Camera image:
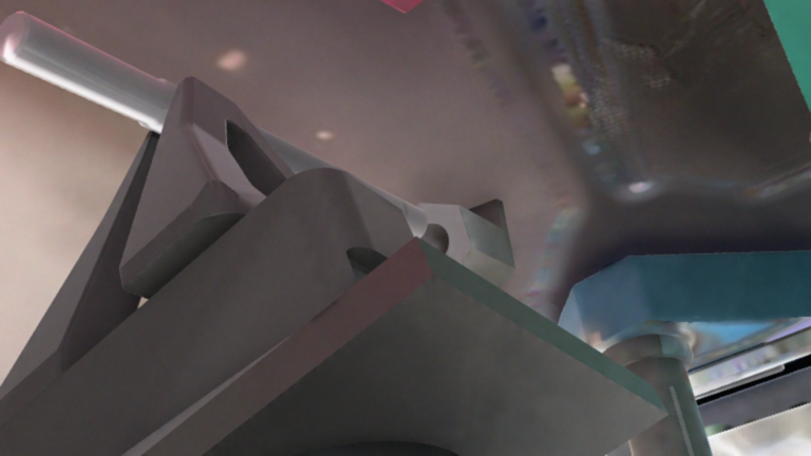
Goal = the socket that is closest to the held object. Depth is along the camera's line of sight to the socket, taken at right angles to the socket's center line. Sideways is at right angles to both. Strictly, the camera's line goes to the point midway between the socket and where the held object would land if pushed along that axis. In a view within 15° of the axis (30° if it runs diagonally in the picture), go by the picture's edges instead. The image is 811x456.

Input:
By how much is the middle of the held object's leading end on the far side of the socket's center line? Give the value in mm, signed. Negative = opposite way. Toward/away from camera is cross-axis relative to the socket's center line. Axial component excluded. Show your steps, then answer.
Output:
Leading end at (413, 225), socket at (430, 244)
Gap along the axis ≈ 23.7 mm
Pushed straight in, it lands at (451, 243)
Its miss has a component of 19.2 px towards the camera
Scale that way ≈ 2.54 px/mm
Offset = 19.2 / 2.54 = 7.6 mm
Answer: -7.6
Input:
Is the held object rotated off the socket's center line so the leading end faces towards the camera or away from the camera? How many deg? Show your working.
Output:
Leading end at (413, 225)
50 mm back along its center line: (312, 177)
If it were straight, that would be at (311, 177)
The difference has a component of 1.3 px towards the camera
At about 2.85 px/mm, that's 1.3 / 2.85 = 0.5 mm
Its tail end leans asin(0.5 / 50) = 1° that way, so its leading end points away from the camera
Answer: away, 1°
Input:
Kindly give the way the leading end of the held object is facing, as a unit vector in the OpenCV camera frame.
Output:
[0.53, 0.24, 0.81]
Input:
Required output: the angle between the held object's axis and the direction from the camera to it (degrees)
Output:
35°
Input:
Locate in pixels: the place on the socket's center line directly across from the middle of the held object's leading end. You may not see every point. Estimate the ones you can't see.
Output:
(391, 226)
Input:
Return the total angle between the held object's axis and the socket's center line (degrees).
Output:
1°
